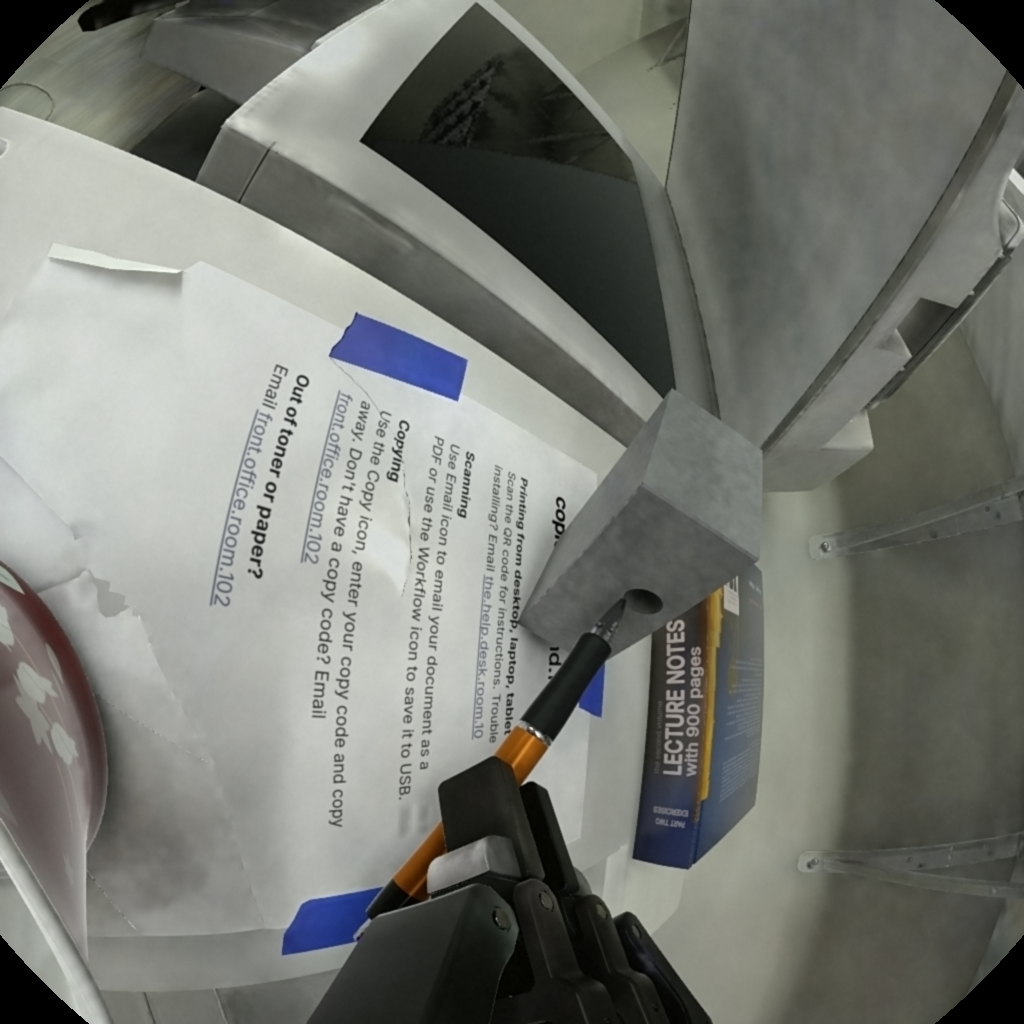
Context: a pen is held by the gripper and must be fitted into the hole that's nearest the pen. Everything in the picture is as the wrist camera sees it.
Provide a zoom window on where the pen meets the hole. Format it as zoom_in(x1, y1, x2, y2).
zoom_in(540, 530, 720, 710)
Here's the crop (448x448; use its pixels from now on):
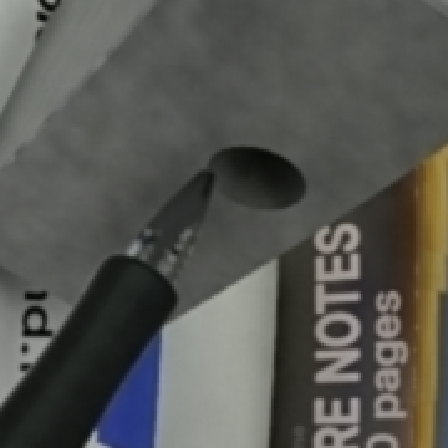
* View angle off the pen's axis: 62°
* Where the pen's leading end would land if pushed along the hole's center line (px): (212, 162)

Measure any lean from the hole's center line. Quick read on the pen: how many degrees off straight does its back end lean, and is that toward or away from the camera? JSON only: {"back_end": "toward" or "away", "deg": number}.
{"back_end": "away", "deg": 6}

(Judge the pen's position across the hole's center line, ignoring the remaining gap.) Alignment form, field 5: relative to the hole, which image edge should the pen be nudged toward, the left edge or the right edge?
Right edge

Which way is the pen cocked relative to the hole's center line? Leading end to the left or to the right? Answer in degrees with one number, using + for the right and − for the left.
12

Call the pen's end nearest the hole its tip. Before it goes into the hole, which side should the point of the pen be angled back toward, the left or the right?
It should be angled back toward the left.
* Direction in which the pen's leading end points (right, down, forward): [0.58, -0.66, 0.48]
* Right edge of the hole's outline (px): (304, 194)
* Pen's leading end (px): (208, 175)
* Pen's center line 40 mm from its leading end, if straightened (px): (114, 433)
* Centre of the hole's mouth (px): (256, 179)
